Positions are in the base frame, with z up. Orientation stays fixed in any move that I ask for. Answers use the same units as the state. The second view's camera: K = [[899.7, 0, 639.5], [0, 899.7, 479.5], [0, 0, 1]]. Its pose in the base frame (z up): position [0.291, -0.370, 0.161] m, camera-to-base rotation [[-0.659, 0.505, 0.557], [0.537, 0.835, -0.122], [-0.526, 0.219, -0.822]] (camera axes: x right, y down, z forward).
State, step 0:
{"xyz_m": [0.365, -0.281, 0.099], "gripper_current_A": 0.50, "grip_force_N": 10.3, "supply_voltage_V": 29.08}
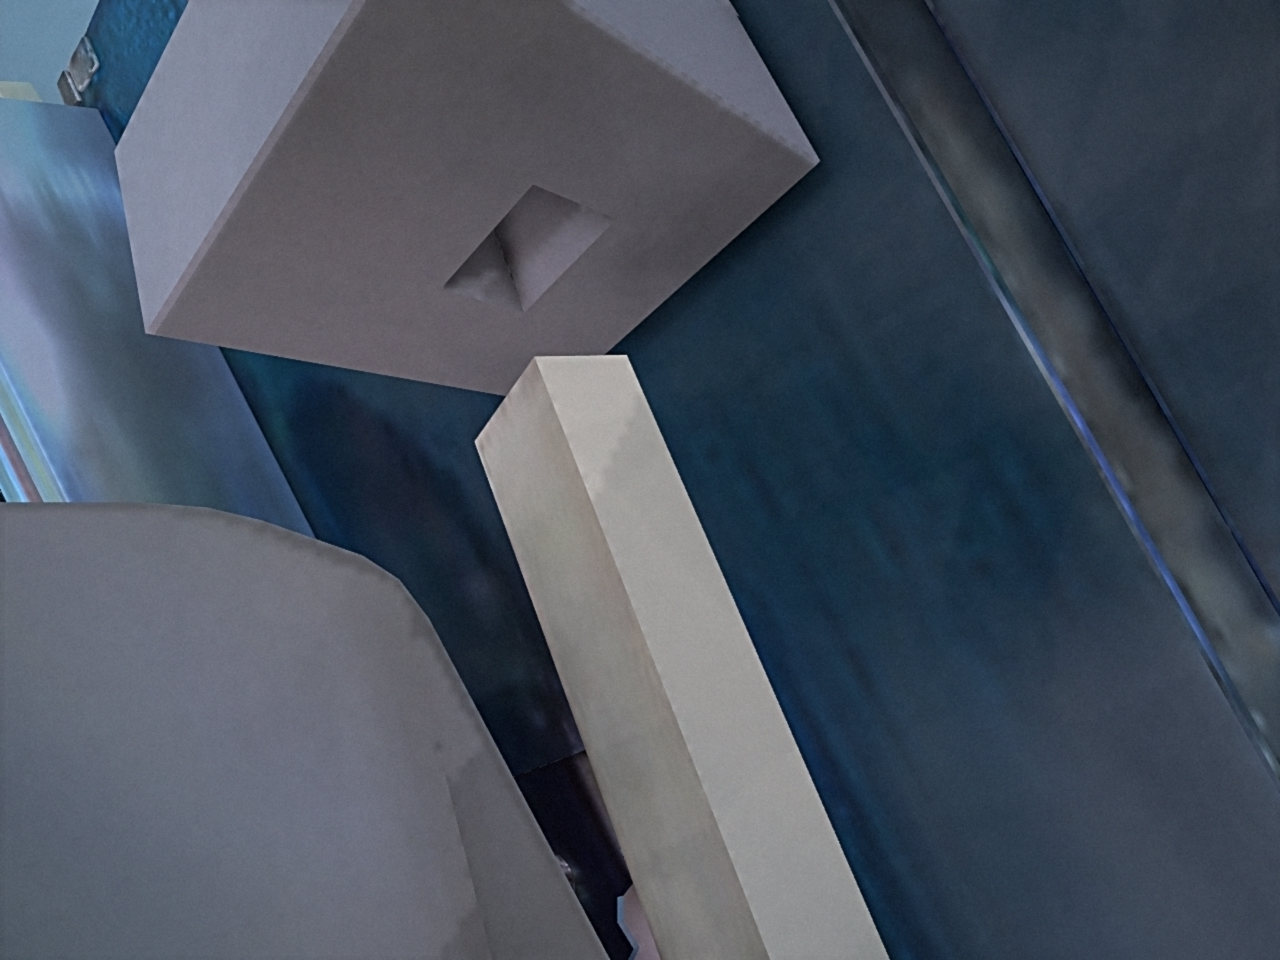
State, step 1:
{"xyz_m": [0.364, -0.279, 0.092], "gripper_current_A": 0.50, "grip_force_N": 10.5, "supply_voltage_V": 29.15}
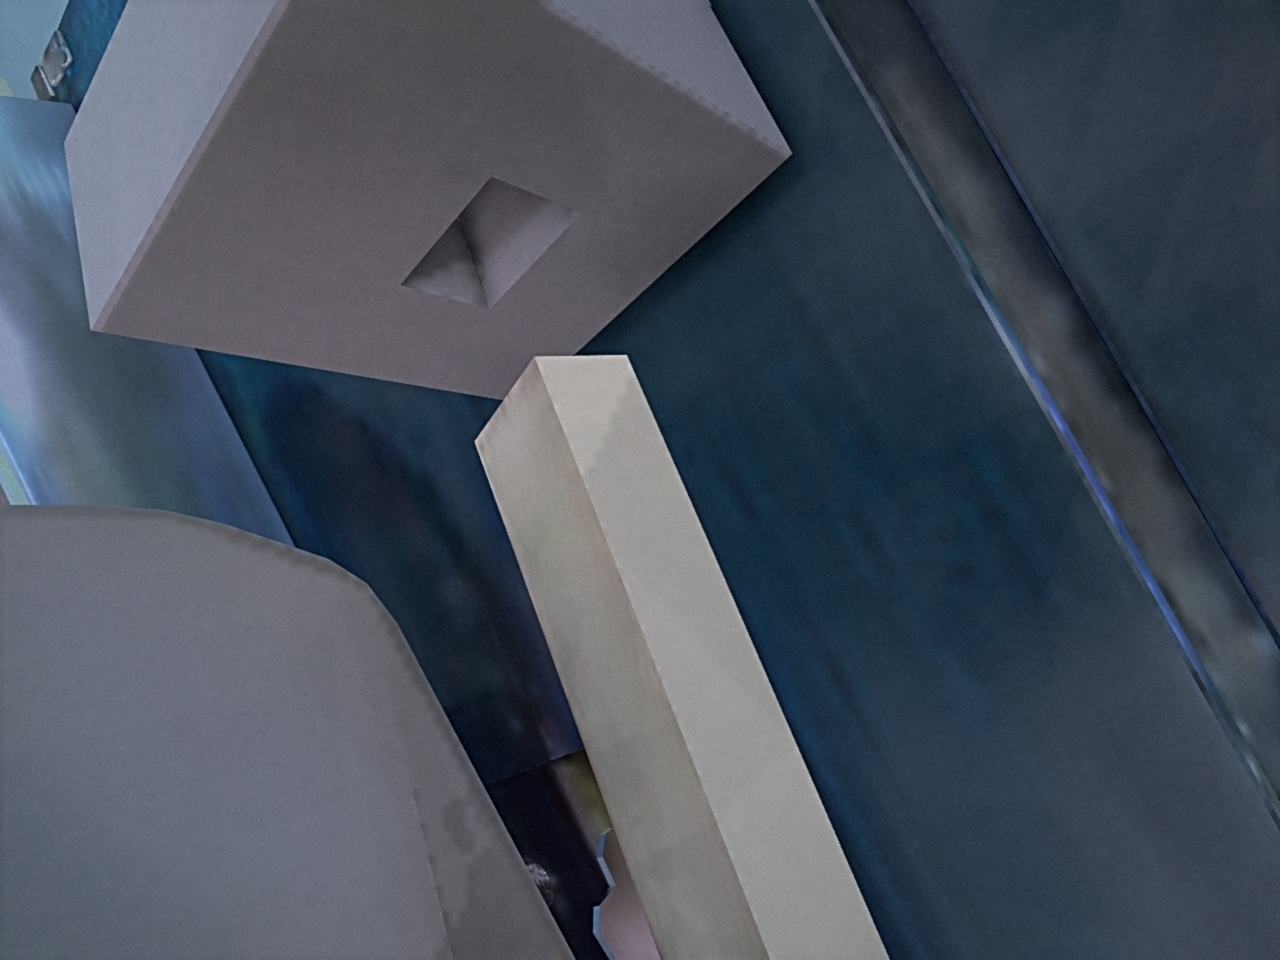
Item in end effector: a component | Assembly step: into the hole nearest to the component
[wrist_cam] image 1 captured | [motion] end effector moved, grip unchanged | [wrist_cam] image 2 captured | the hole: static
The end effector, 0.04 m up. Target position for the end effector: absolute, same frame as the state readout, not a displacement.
[0.364, -0.279, 0.132]
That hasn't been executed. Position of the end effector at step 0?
[0.365, -0.281, 0.099]
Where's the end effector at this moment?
[0.364, -0.279, 0.092]
